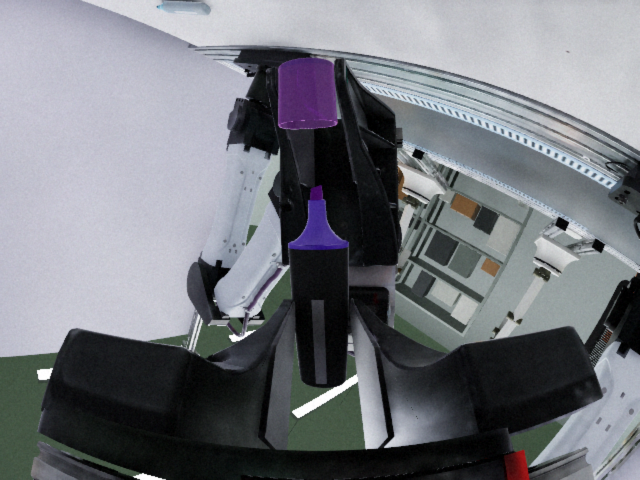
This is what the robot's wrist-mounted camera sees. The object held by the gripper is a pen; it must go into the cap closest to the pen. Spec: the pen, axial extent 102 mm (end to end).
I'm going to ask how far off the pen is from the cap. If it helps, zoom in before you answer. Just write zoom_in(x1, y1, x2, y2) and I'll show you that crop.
zoom_in(220, 110, 380, 270)
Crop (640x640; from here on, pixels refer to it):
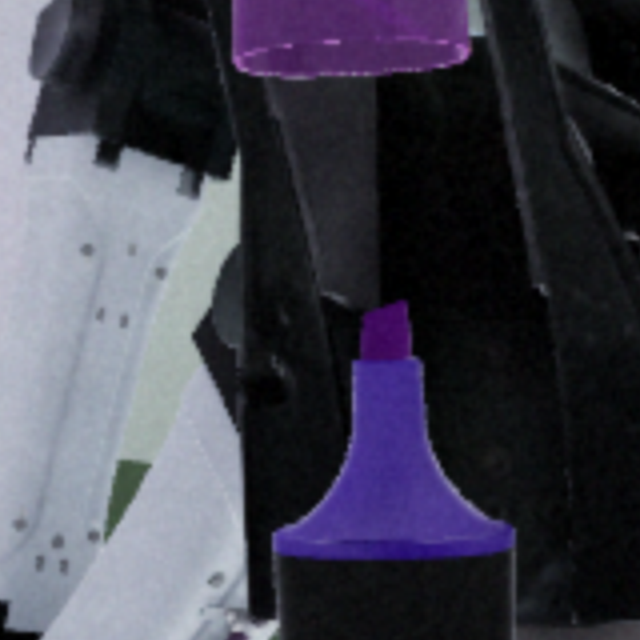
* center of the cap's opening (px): x=351, y=58
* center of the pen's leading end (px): x=385, y=300
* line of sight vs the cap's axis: 75.5 degrees
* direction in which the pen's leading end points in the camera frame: [-0.03, -0.99, -0.16]
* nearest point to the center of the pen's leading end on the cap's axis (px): x=358, y=301
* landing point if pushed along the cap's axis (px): x=378, y=56

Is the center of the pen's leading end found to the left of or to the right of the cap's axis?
right

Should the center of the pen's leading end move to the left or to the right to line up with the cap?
left

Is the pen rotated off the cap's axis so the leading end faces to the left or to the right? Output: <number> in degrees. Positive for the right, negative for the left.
-0.3
